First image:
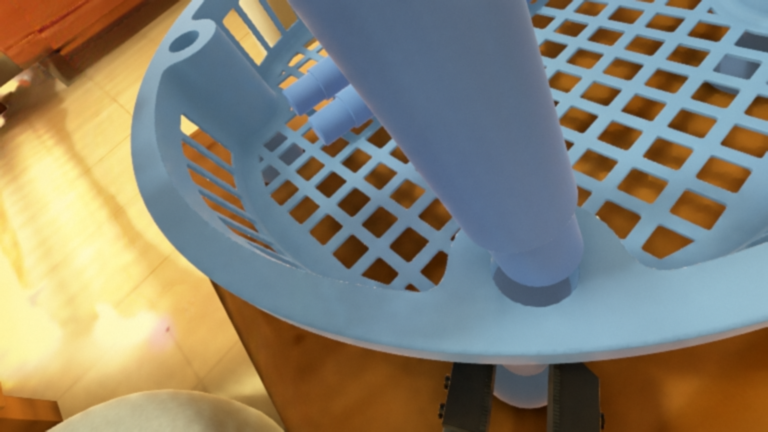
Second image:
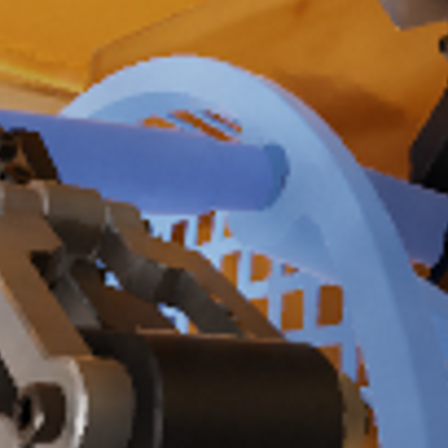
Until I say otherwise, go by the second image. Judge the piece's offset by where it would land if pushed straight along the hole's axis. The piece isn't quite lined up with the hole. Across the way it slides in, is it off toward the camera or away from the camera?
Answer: away
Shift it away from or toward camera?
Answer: Toward
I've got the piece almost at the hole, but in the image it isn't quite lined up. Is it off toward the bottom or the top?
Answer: bottom
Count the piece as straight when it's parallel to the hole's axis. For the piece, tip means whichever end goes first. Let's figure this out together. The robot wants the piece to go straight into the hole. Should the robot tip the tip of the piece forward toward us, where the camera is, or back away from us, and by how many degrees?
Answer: Forward toward us, 13 degrees.
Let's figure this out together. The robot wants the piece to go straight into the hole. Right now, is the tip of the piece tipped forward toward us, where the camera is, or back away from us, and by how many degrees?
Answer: Back away from us, 13 degrees.
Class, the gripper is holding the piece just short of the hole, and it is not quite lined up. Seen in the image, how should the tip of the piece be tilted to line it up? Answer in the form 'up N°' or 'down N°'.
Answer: down 9°
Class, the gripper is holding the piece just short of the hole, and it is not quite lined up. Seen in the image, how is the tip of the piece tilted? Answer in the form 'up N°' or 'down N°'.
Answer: up 9°
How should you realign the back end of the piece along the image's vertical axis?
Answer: Tilt it up
